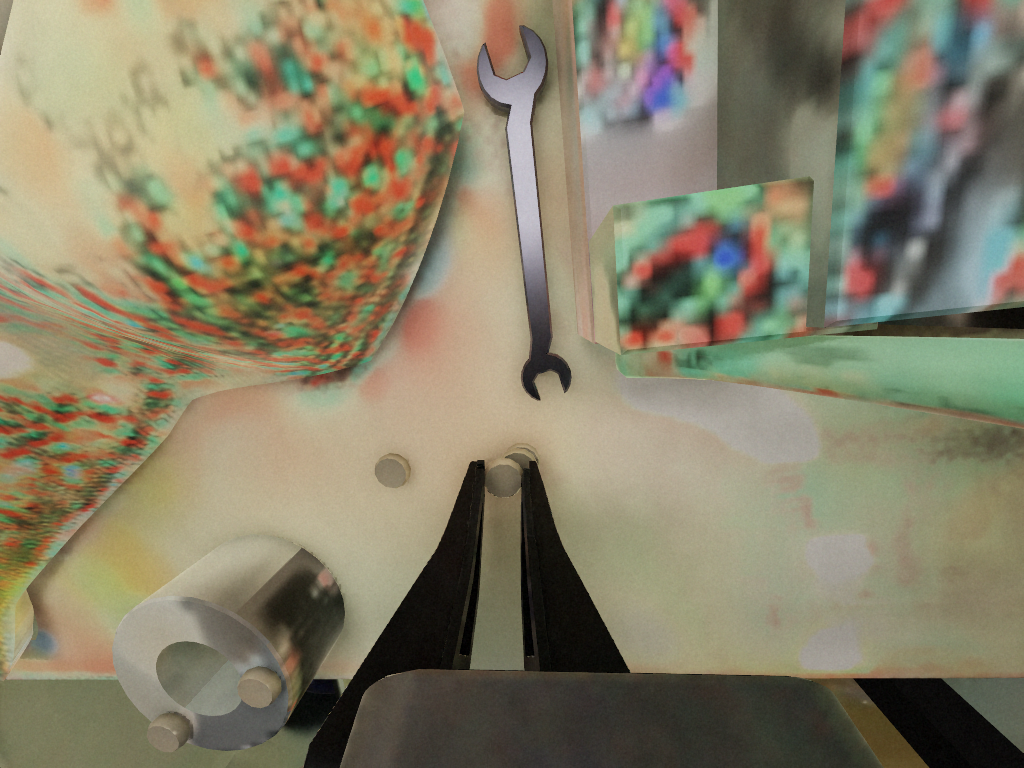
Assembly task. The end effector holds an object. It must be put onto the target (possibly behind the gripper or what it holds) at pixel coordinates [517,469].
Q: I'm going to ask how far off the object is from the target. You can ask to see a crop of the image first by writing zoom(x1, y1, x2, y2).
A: zoom(450, 410, 560, 520)
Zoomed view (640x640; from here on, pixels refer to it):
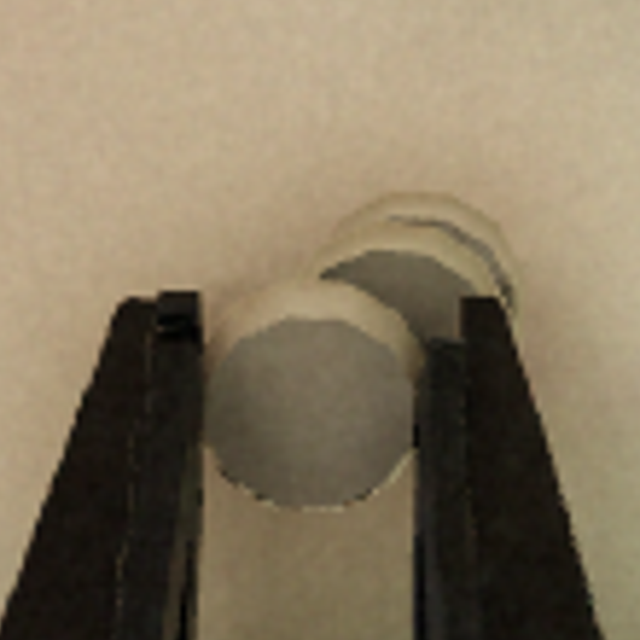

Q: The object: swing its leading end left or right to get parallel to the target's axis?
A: Right

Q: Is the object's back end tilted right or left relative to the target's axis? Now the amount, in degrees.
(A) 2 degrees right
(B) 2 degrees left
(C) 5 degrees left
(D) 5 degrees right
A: D

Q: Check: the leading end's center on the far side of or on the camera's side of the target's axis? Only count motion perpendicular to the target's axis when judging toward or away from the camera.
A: Far side

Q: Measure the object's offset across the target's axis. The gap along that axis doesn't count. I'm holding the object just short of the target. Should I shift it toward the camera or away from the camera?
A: I should shift it toward the camera.
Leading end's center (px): [311, 381]
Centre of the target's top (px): [392, 346]
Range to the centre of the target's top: 14.2 cm
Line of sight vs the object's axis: 28 degrees
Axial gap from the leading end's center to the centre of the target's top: 3 mm
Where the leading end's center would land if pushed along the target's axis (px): [316, 361]
